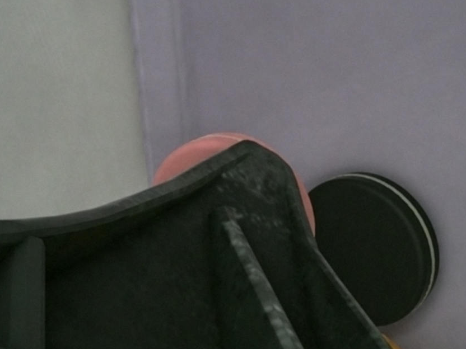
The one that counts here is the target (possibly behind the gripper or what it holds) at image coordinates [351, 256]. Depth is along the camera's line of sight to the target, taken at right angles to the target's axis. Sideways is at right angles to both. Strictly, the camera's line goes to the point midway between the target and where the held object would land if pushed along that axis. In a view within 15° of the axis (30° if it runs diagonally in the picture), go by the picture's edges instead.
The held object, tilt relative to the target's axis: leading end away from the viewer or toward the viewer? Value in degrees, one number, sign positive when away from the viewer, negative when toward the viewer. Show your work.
If it were straight, the held object would be seen about 46° from end-on
It's seen about 38° from end-on
Its back end leans 46 - 38 = 8° toward the viewer, so its leading end points away from the viewer
Answer: 8
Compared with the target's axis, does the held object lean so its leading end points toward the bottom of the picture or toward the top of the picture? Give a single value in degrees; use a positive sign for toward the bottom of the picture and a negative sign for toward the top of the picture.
-6
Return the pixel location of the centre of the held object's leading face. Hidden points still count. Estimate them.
(240, 213)
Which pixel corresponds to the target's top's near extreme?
(412, 228)
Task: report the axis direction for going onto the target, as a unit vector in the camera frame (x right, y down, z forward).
[0.64, -0.27, 0.72]
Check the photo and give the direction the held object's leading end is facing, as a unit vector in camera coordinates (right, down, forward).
[0.50, -0.31, 0.81]
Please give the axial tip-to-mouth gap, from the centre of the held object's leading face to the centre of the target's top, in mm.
35.7
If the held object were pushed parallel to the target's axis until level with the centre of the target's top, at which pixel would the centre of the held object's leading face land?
(318, 179)
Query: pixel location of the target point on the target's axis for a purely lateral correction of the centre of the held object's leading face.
(277, 301)
